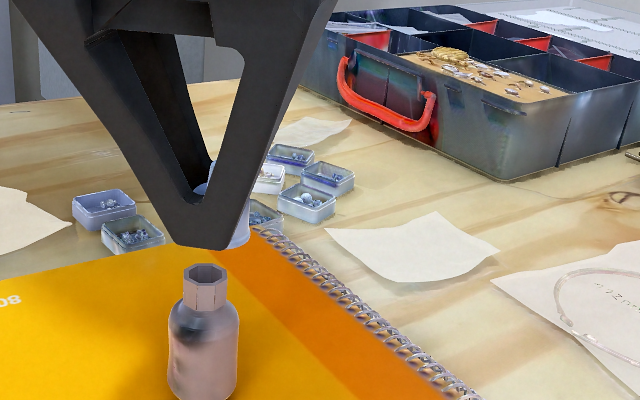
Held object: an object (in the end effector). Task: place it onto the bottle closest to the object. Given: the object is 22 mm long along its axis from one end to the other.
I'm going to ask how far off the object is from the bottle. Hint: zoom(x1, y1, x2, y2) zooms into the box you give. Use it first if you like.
zoom(160, 190, 270, 300)
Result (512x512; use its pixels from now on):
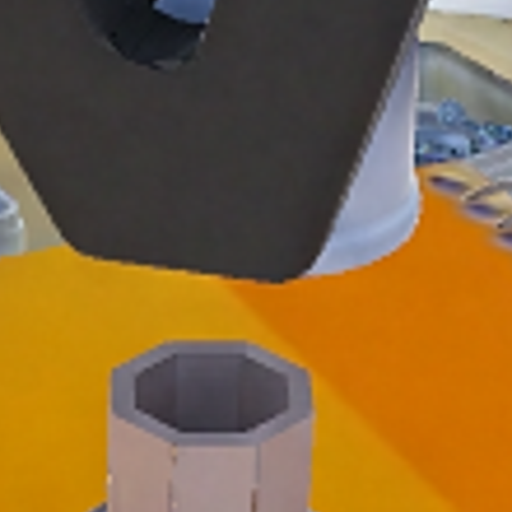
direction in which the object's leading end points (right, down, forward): [-0.10, 0.90, 0.43]

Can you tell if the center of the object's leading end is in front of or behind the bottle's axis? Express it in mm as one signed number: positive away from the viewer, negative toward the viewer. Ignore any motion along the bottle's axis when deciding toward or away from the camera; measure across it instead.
1
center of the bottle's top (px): (212, 391)
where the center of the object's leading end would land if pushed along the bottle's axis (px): (264, 387)
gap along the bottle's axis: 12 mm
